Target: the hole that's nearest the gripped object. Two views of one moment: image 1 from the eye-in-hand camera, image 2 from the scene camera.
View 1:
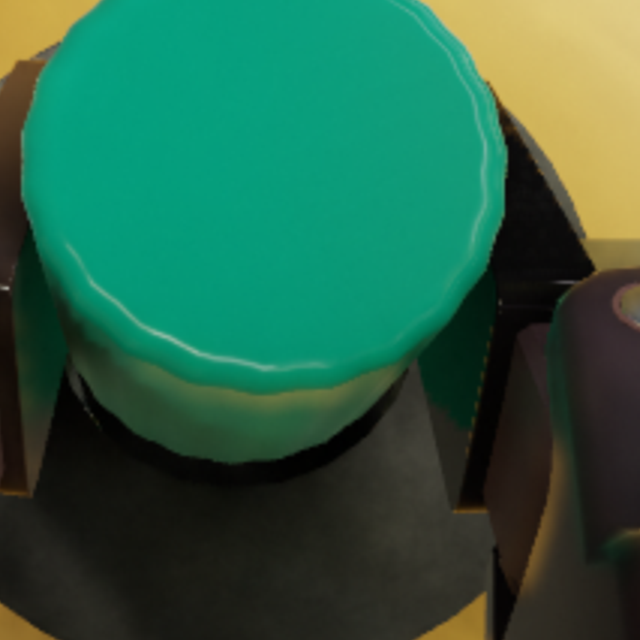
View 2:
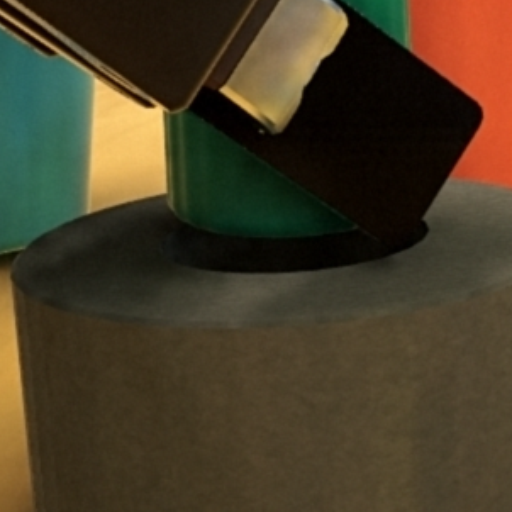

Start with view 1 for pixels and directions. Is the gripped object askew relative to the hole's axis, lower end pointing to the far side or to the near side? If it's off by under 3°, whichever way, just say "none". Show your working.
If it were straight, the gripped object would be seen about 16° from end-on
It's seen about 16° from end-on
Its top leans 16 - 16 = 0°
=> none

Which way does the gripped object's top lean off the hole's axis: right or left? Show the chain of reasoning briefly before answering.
Lower end at (235, 294)
30 mm back along its center line: (260, 185)
If it were straight, that would be at (236, 182)
The difference has a component of 24.0 px right
At about 13.8 px/mm, that's 24.0 / 13.8 = 1.7 mm
Its top leans asin(1.7 / 30) = 3° that way, so its lower end points left
=> Right

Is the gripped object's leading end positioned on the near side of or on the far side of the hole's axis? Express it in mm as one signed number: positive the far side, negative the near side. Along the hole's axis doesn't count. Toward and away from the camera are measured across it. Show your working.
View 1: lower end at (235, 294), hole at (237, 310)
View 2: lower end at (294, 202), hole at (293, 235)
Let g be the gap along the axis, d the offset away from view 1's camera, and s the offset to the right in view 1
s ≈ -0.2 mm
In view 1 it looks 1.6 mm out along the axis: 0.26 g + 0.97 d = 1.6
In view 2 it looks 4.5 mm out along the axis: 0.97 g + 0.1 d - 0.23 s = 4.5
Solving: g = 4.5 mm, d = 0.4 mm
=> +0.4
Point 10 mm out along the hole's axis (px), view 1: (237, 283)
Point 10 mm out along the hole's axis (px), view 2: (288, 164)
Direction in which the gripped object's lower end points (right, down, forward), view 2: [0.05, 0.98, 0.19]
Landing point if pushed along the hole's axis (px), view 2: (296, 234)
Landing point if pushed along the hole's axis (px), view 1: (235, 306)
